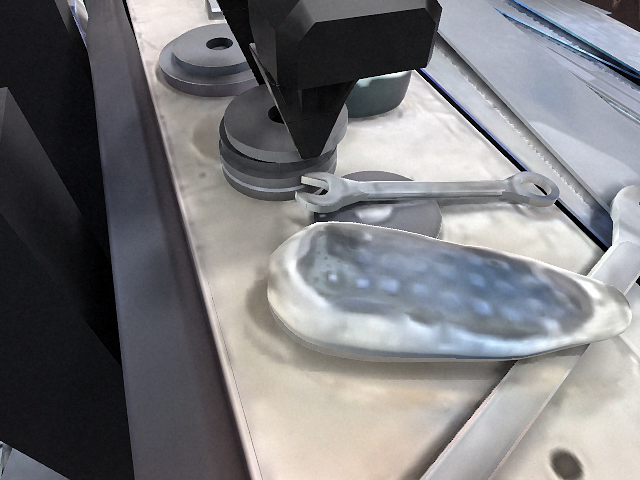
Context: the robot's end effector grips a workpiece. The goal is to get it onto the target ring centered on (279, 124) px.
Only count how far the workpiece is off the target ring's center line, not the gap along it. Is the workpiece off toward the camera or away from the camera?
toward the camera
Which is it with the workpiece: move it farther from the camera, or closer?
Move it farther from the camera, 4.2 mm.
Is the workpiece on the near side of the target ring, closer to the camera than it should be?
Yes
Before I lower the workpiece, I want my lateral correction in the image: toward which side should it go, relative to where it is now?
The left.
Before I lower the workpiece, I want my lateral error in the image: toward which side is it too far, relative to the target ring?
The right.
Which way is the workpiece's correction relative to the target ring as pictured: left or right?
Left
